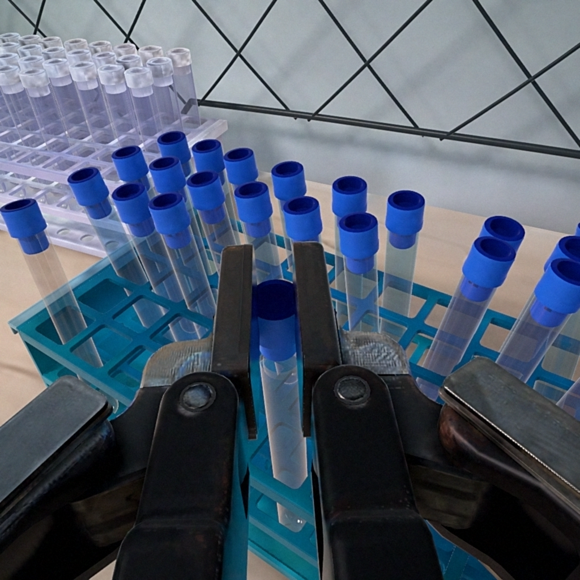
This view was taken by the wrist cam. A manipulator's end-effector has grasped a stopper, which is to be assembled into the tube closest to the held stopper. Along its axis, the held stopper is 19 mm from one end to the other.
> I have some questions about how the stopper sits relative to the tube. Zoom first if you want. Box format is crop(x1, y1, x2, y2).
crop(200, 280, 340, 420)
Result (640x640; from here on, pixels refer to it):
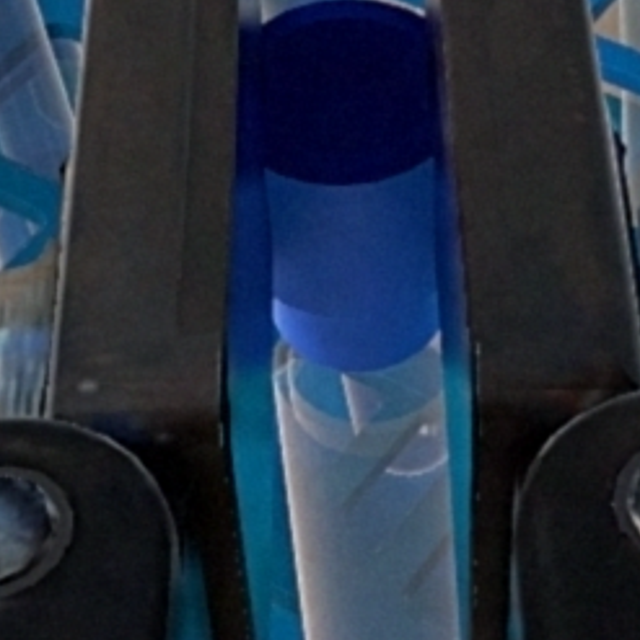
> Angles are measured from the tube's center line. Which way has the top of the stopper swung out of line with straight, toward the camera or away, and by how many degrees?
Toward the camera, 6.0°
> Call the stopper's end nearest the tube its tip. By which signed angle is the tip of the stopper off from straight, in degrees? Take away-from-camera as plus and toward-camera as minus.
+6.0°
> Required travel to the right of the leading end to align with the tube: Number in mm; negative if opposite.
0.3
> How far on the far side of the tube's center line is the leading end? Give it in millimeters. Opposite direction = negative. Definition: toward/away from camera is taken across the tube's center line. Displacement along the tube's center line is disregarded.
-2.7
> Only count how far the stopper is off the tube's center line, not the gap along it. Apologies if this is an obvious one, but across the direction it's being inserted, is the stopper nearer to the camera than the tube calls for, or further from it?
nearer
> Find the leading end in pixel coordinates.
(361, 310)
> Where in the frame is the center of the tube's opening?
(371, 359)
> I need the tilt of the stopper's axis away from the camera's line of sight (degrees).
37.0°
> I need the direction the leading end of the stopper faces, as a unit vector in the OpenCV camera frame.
[0.03, 0.69, 0.73]
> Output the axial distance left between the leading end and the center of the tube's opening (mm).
7.2 mm
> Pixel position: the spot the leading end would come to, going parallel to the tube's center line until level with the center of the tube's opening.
(368, 393)
